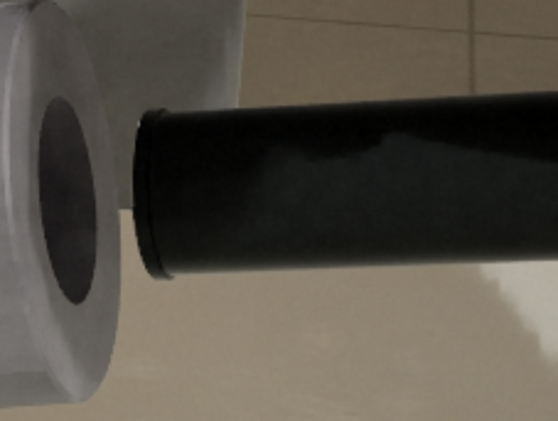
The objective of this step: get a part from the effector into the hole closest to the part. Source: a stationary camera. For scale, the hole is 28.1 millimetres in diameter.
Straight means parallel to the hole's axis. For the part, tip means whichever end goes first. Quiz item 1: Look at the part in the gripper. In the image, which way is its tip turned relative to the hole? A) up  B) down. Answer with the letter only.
A
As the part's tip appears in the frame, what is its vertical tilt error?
Tip tilted up
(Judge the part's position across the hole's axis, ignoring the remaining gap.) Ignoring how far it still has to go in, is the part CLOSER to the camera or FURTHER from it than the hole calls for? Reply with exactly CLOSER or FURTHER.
FURTHER
